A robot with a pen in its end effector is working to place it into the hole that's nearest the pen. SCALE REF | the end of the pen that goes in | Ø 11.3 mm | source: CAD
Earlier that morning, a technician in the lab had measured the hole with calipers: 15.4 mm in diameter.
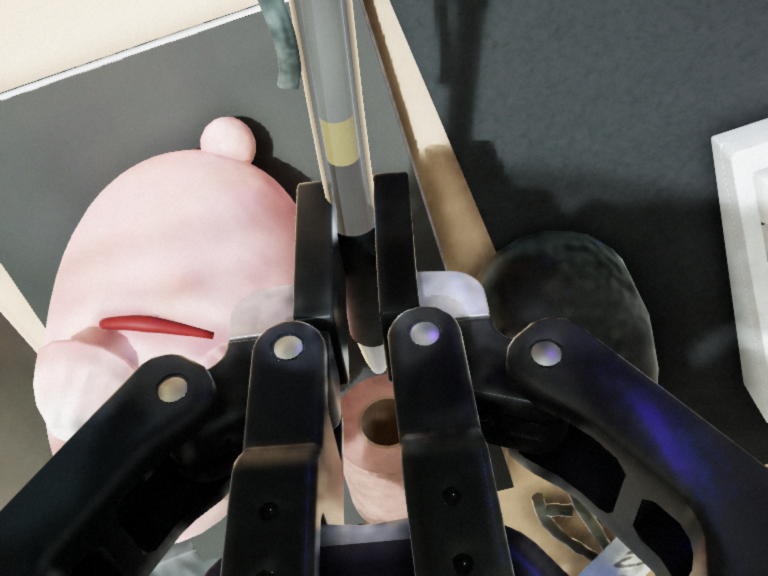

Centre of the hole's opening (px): (387, 421)
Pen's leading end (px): (378, 368)
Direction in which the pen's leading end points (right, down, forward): [0.08, 0.63, 0.77]
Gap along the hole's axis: 31 mm
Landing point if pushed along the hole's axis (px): (390, 426)
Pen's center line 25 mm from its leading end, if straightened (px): (367, 309)

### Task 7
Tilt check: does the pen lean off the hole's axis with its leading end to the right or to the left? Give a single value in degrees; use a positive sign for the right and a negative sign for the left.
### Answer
-1

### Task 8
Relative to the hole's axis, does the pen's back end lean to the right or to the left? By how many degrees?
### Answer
1° right

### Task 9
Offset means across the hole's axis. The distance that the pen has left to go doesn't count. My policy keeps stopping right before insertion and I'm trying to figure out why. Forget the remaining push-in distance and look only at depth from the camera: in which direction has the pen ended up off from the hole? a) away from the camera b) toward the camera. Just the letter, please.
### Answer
b

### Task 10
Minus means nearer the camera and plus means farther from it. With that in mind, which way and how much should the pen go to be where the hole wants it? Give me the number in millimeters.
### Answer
+2 mm
